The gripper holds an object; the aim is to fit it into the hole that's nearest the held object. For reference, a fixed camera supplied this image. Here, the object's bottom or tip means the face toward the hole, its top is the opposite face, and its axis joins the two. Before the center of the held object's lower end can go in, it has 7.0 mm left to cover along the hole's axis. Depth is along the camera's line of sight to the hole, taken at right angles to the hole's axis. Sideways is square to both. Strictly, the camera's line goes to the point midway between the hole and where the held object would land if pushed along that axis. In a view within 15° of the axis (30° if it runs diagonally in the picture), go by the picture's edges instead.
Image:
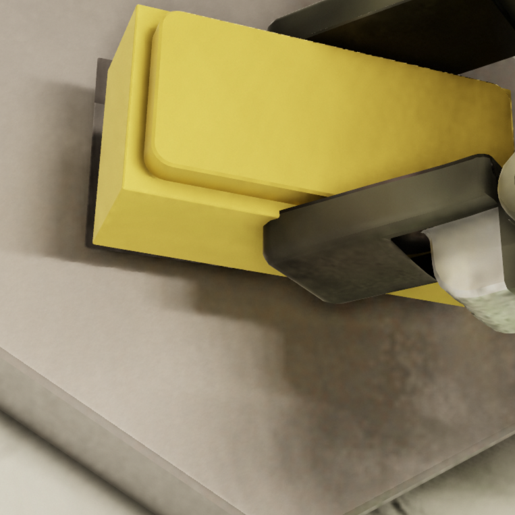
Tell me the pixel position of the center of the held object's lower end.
[289, 190]
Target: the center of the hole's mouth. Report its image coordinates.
[286, 181]
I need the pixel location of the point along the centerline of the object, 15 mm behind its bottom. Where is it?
[322, 148]
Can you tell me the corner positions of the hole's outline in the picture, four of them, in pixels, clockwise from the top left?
[97, 57], [457, 125], [470, 302], [84, 247]
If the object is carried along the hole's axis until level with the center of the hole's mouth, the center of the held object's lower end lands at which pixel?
[275, 209]
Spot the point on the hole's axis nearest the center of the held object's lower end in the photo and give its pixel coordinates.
[300, 162]
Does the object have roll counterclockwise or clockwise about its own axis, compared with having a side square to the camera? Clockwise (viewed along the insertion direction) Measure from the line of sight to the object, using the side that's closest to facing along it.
Counterclockwise
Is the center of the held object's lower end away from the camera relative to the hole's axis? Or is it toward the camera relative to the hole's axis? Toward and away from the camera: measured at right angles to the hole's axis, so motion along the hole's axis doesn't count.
Toward
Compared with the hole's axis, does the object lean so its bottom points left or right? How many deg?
Left, 1.2°
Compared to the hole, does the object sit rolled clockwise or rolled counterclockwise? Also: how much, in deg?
Clockwise, 1.1°
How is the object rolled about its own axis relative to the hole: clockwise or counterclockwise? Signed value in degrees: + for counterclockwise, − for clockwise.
-1.1
